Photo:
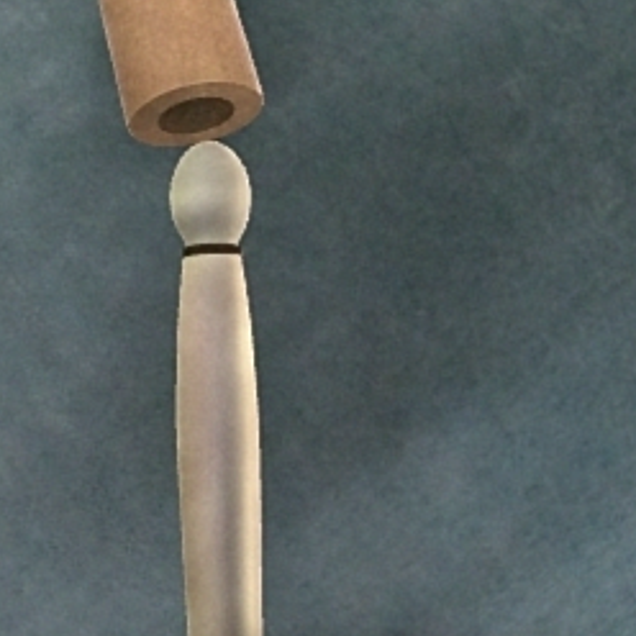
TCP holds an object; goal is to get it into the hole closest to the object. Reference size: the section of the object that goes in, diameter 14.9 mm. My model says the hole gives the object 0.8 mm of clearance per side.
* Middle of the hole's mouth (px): (196, 116)
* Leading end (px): (208, 142)
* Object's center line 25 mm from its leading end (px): (212, 265)
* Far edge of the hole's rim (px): (200, 131)
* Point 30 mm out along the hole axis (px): (226, 240)
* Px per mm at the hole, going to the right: 4.8
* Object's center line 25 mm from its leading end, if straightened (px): (237, 258)
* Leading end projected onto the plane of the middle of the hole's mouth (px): (195, 91)
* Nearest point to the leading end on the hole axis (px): (208, 164)
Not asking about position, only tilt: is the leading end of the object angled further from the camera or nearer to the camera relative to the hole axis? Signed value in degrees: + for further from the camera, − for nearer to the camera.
-9
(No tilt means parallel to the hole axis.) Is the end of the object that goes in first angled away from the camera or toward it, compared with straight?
toward
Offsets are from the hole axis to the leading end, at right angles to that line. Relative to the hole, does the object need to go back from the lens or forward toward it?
Back from the lens, 10.9 mm.
